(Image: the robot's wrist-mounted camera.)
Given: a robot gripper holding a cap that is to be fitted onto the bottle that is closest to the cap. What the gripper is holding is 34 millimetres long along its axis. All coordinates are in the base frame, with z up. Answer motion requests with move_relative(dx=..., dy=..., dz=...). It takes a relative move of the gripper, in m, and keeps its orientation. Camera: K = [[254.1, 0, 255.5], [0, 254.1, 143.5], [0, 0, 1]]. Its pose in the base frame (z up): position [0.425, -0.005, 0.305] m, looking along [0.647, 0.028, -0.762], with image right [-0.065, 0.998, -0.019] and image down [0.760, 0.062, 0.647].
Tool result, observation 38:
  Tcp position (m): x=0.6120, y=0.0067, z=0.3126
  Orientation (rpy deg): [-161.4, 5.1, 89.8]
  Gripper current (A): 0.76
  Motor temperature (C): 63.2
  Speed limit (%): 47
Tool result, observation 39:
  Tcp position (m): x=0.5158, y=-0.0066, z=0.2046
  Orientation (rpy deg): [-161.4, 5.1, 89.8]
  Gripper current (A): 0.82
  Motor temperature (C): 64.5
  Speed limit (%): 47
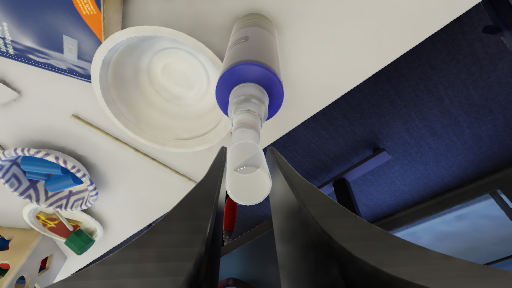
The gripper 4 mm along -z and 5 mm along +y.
move_relative(dx=0.0000, dy=0.0050, dz=-0.0040)
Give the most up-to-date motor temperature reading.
64.5 C
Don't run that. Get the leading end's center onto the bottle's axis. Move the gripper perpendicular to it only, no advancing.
move_relative(dx=-0.0085, dy=-0.0008, dz=0.0000)
